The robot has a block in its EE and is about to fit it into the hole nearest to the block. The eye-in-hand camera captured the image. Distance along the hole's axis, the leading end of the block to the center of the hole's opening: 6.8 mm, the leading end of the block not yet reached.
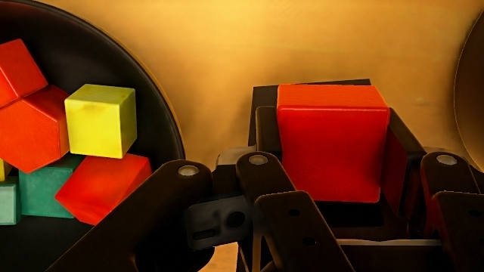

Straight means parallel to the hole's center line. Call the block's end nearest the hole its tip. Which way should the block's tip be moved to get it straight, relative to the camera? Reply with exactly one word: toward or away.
away
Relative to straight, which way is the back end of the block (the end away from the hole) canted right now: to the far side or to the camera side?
Far side
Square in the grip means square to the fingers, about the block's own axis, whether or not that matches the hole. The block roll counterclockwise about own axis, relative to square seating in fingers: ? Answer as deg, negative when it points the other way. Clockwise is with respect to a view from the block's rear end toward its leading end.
-4
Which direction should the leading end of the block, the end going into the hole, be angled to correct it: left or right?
right
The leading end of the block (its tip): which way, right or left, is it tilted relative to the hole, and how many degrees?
Left, 5°
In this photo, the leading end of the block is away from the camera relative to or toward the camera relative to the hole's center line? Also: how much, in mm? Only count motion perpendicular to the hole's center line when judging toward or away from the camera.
0 mm
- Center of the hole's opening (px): (322, 196)
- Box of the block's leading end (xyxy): [274, 167, 379, 204]
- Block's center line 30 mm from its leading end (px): (329, 109)
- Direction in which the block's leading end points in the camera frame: [0.01, 0.92, 0.40]
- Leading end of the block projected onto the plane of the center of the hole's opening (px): (324, 197)
